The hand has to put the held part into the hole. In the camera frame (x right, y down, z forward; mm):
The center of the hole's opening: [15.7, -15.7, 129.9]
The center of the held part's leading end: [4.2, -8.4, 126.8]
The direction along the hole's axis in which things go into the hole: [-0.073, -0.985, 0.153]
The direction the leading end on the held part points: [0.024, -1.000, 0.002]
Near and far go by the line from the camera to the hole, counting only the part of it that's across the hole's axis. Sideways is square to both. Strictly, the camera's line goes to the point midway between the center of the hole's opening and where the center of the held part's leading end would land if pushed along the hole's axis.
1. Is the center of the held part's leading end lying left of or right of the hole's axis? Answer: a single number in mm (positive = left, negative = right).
11.8

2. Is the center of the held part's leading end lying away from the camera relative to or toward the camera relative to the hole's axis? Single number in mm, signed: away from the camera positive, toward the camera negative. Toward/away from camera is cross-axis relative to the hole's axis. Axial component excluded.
-3.2

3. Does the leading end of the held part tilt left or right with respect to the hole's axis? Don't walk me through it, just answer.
Right

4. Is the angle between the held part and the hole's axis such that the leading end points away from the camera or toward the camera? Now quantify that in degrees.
8 deg toward
